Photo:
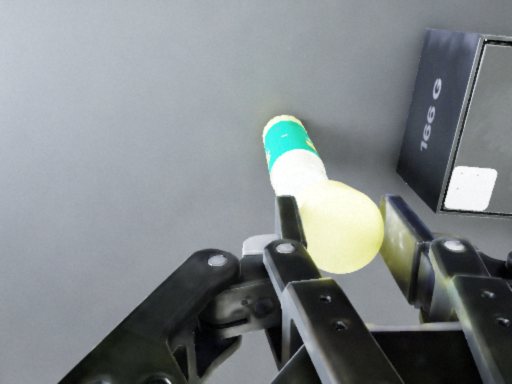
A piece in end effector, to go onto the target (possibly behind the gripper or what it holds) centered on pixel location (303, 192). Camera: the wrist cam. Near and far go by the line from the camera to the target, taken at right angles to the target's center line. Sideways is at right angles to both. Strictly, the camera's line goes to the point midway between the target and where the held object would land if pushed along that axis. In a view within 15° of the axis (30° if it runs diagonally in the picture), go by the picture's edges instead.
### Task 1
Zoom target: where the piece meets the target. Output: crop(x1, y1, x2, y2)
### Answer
crop(250, 100, 440, 290)
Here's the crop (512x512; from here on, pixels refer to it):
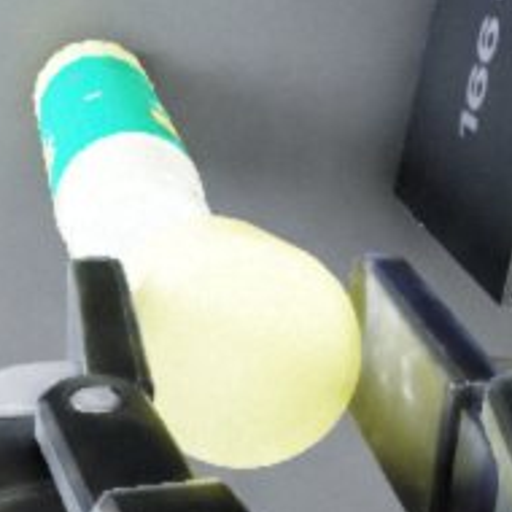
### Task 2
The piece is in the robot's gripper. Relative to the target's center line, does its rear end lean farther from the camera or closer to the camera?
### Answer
closer
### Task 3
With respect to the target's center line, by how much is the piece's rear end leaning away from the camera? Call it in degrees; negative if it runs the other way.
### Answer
-14.0
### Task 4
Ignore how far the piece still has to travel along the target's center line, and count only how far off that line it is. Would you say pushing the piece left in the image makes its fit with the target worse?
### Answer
No
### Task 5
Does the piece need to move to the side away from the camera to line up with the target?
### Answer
Yes
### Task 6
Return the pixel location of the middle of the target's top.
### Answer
(145, 249)
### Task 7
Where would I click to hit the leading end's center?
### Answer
(208, 317)
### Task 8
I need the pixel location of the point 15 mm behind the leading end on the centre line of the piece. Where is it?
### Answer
(226, 335)
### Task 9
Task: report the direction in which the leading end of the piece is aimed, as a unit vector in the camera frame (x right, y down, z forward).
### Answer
[-0.02, -0.11, 0.99]
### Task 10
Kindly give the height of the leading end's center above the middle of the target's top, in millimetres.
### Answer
39.1
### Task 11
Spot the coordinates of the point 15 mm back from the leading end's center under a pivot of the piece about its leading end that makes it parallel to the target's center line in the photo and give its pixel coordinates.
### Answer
(226, 362)
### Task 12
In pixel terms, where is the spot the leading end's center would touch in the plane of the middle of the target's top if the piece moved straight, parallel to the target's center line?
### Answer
(170, 227)
